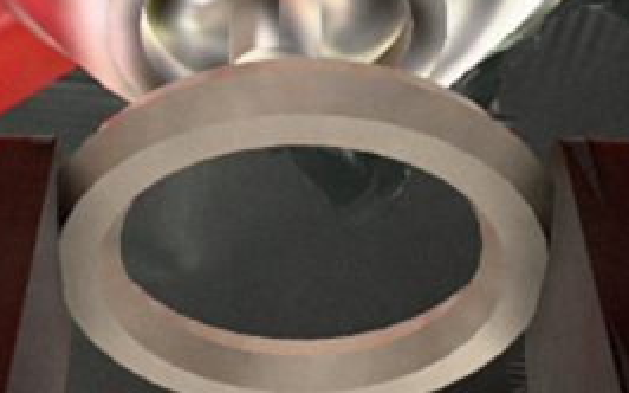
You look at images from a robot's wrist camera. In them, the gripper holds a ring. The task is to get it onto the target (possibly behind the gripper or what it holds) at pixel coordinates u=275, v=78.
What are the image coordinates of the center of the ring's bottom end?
(299,225)
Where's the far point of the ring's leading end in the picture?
(297,366)
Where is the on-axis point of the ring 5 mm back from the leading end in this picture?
(299,274)
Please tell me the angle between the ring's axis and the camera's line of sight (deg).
51°
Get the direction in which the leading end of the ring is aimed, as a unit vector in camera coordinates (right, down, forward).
[0.06, -0.78, 0.62]
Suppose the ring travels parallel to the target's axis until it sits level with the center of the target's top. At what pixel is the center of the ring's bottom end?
(298,75)
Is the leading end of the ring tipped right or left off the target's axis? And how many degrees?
0°
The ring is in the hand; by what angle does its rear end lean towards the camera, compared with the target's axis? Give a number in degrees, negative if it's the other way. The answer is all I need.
+1
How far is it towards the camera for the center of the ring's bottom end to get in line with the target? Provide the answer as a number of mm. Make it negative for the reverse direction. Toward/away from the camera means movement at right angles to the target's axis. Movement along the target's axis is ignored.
0
